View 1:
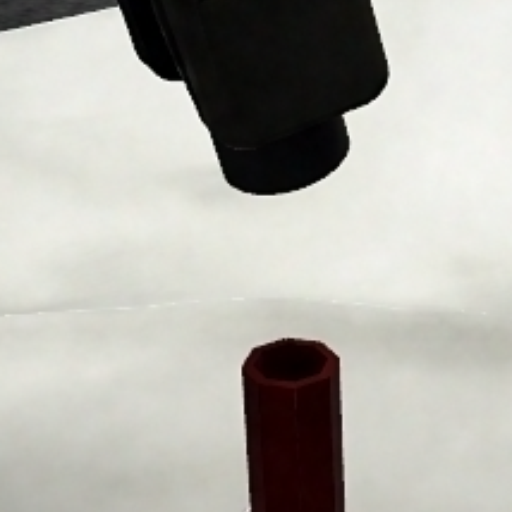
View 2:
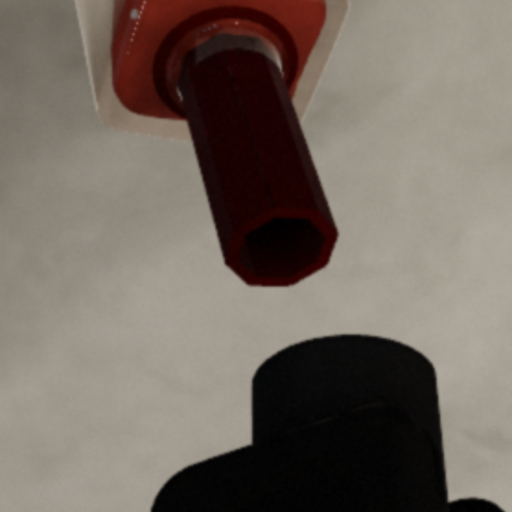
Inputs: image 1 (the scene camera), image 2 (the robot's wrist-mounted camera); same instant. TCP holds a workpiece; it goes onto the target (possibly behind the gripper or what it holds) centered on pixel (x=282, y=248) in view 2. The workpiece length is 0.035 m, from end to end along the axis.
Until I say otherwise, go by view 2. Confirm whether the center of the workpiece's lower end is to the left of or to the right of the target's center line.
Right
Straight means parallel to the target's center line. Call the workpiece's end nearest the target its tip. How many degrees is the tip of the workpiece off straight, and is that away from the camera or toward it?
5.7°, toward the camera
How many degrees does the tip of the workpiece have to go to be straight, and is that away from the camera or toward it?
5.7°, away from the camera
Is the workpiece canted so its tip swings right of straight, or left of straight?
Right
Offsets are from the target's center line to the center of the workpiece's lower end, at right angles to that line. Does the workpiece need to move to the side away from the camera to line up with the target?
Yes
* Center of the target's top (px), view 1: (290,362)
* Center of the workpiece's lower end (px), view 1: (287,158)
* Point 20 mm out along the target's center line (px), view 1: (284,225)
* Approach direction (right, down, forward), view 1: [0.01, 0.91, 0.42]
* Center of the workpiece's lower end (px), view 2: (344,381)
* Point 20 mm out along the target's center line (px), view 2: (325,389)
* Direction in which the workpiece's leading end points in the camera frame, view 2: [-0.09, -0.85, 0.53]
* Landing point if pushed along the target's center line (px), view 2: (283,192)
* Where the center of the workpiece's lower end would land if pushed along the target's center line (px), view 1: (295,330)
